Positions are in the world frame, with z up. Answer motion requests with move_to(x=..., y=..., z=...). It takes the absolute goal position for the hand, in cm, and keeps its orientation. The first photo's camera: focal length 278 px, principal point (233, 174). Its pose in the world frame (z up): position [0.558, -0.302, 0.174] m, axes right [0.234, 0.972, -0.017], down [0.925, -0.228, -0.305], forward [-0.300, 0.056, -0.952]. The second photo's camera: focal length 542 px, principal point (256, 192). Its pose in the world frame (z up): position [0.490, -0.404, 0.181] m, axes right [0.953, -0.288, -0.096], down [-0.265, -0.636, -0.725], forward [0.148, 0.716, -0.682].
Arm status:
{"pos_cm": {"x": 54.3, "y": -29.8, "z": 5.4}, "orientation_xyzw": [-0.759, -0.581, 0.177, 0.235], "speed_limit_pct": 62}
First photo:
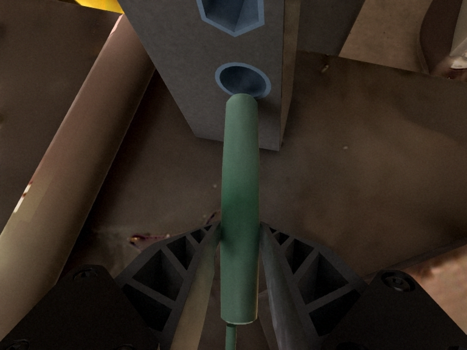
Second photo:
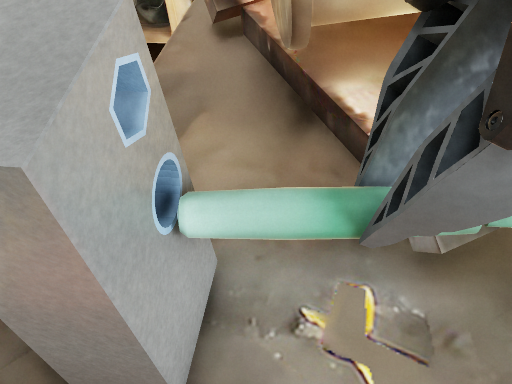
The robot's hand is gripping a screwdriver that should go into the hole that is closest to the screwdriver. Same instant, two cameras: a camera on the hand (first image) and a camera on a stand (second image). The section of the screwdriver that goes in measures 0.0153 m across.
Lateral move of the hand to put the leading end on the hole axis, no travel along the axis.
move_to(x=54.3, y=-29.8, z=6.3)
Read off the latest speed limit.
62%
